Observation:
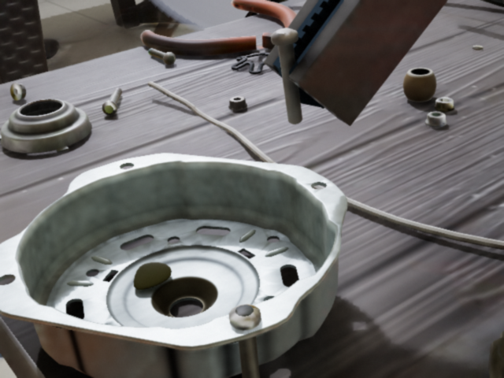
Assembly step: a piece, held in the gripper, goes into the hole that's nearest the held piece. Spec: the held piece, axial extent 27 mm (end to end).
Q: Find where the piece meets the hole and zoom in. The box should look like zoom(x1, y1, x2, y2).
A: zoom(180, 0, 410, 230)
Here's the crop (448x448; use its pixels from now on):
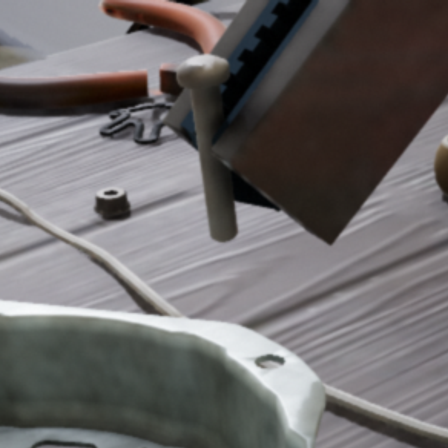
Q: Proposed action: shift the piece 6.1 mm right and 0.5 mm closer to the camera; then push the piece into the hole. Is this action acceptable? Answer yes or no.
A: No. Tilt the piece's tail end 4° right and 4° farther from the camera, pivoting on its bottom. Then make that move, and guide it straight in.
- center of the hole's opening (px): (270, 361)
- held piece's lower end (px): (224, 237)
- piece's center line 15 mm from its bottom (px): (212, 143)
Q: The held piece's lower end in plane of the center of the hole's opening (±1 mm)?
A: no
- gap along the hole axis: 20.8 mm
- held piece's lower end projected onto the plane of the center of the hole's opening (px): (230, 361)
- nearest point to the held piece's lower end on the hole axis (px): (266, 237)
